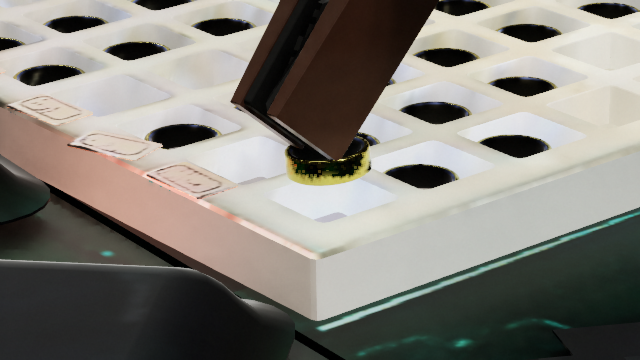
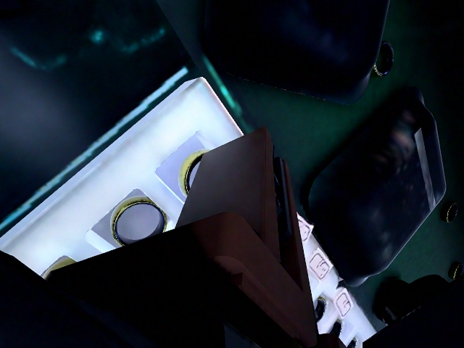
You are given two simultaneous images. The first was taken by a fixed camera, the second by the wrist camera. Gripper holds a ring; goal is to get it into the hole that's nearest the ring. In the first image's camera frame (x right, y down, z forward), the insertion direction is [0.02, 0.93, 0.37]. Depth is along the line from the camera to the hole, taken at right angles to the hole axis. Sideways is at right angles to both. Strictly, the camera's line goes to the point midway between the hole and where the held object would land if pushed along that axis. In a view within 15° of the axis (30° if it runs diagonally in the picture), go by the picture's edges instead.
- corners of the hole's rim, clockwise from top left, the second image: (152, 172), (200, 128), (234, 172), (193, 213)
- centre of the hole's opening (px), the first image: (330, 196)
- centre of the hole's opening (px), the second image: (196, 172)
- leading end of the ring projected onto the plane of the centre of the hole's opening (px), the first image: (329, 195)
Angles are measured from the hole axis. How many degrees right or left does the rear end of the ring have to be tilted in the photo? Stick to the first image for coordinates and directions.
4° right.
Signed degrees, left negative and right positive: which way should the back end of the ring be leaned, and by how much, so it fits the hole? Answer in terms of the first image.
+4°
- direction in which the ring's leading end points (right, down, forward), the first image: [0.09, 0.94, 0.33]
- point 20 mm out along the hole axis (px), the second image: (215, 182)
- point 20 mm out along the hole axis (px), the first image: (329, 127)
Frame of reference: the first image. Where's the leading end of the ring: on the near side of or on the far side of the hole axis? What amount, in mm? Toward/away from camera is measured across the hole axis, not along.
0.1 mm to the far side
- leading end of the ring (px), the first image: (329, 171)
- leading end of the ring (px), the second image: (203, 175)
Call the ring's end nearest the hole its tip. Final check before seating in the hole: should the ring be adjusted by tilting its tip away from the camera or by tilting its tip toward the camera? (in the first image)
It should be adjusted by tilting its tip 2° away from the camera.
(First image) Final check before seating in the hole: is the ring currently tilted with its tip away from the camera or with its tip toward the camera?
It is tilted with its tip 2° toward the camera.
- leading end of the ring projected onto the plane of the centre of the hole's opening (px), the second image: (197, 172)
